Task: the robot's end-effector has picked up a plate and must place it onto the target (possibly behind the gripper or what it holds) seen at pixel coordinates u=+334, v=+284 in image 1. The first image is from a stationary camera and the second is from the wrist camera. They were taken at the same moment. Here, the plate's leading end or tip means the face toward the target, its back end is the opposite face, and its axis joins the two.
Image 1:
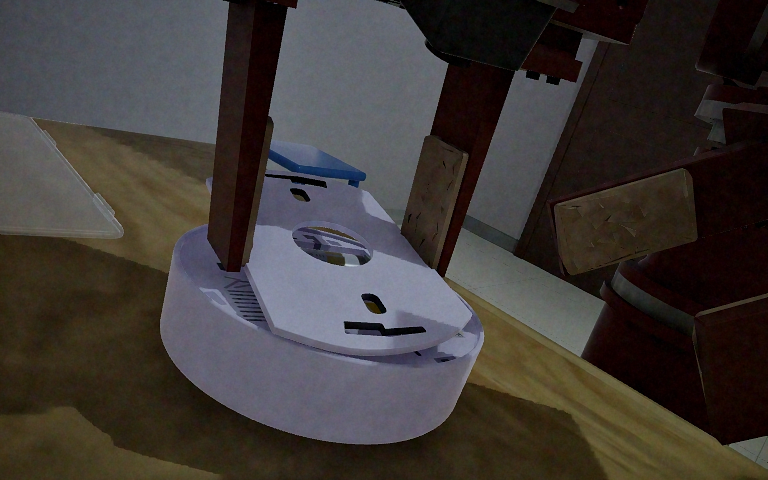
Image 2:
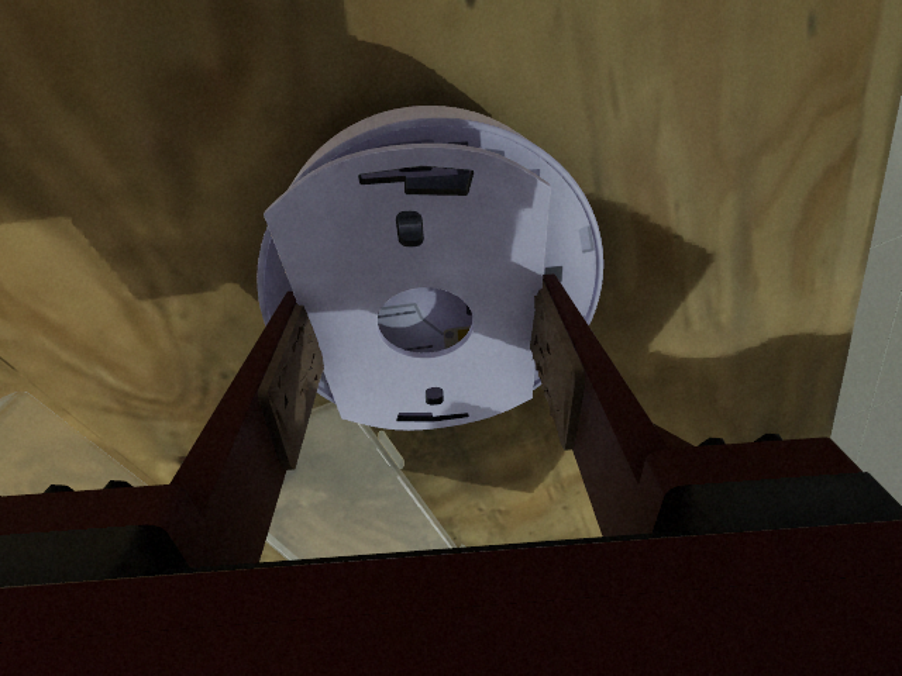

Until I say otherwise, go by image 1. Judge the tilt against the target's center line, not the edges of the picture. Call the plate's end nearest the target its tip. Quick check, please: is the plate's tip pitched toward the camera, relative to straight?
No

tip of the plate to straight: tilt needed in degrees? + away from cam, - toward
-11°

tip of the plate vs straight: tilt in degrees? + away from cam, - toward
+11°

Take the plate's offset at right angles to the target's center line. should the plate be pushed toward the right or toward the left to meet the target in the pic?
toward the right

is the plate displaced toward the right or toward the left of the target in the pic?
toward the left

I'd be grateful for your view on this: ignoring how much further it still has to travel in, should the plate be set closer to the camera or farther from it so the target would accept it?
farther
